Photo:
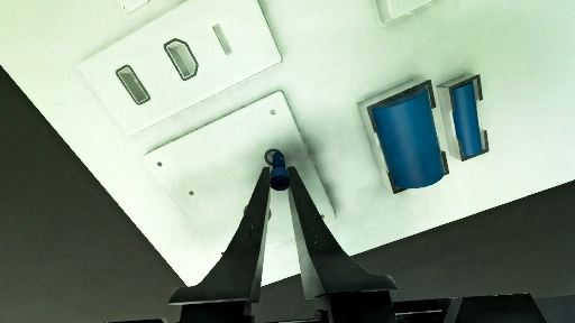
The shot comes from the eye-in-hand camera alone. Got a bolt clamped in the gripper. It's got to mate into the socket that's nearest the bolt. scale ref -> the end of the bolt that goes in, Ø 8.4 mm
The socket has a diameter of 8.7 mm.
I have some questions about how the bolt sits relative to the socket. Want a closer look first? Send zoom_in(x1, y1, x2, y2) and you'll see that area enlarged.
zoom_in(210, 120, 330, 240)
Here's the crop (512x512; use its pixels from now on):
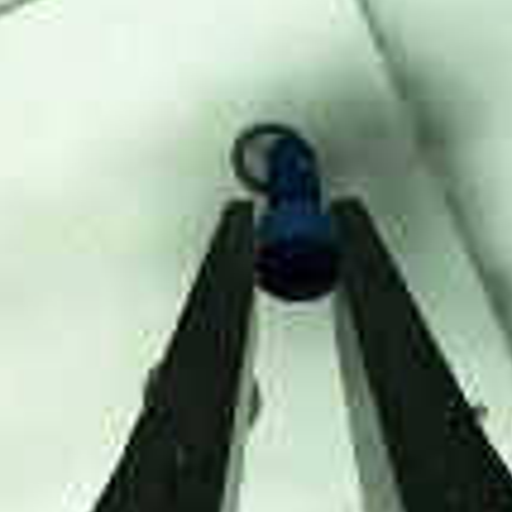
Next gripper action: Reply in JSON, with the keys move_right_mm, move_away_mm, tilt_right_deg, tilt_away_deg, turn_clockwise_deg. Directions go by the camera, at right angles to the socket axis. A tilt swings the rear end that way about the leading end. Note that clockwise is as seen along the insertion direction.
{"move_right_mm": -3.2, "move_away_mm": 1.7, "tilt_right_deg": -5, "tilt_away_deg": -13, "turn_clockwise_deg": 0}
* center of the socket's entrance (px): (270, 159)
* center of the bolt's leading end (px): (290, 156)
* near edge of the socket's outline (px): (273, 134)
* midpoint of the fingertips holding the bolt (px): (285, 216)
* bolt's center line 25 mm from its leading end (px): (296, 252)
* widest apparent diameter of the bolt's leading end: 51 px
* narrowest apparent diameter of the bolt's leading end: 41 px
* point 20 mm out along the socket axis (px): (263, 205)
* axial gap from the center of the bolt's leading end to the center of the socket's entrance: 2.0 mm
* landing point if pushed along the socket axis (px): (290, 152)
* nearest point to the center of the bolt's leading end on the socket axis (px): (269, 163)
